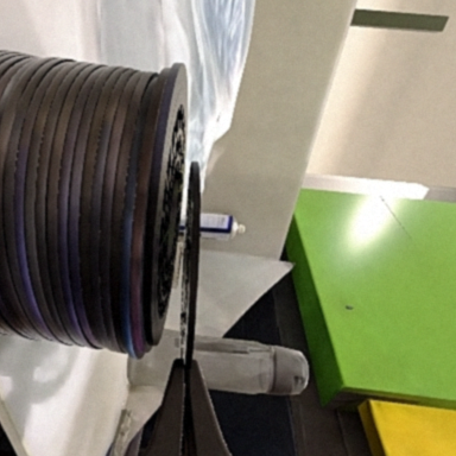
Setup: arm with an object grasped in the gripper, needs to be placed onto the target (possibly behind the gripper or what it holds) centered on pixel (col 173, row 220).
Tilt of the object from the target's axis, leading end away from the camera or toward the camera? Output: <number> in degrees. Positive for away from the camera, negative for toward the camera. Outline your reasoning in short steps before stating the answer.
If it were straight, the object would be seen about 89° from end-on
It's seen about 92° from end-on
Its rear end leans 92 - 89 = 3° away from the camera, so its leading end points toward the camera
So: -3

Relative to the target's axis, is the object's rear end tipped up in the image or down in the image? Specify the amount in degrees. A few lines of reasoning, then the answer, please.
Leading end at [184, 278]
10 mm back along its center line: [206, 279]
If it were straight, that would be at [205, 280]
The difference has a component of 1.4 px up in the image
At about 2.14 px/mm, that's 1.4 / 2.14 = 0.7 mm
Its rear end leans asin(0.7 / 10) = 4° that way, so its leading end points down in the image
So: Up, 4°

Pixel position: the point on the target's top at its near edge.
[158, 197]

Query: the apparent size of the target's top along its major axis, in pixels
284 px

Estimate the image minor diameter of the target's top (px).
24 px

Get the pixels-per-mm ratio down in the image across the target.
2.6

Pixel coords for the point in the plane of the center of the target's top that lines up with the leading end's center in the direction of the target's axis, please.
[170, 276]

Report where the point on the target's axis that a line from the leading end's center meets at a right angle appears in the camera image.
[190, 222]
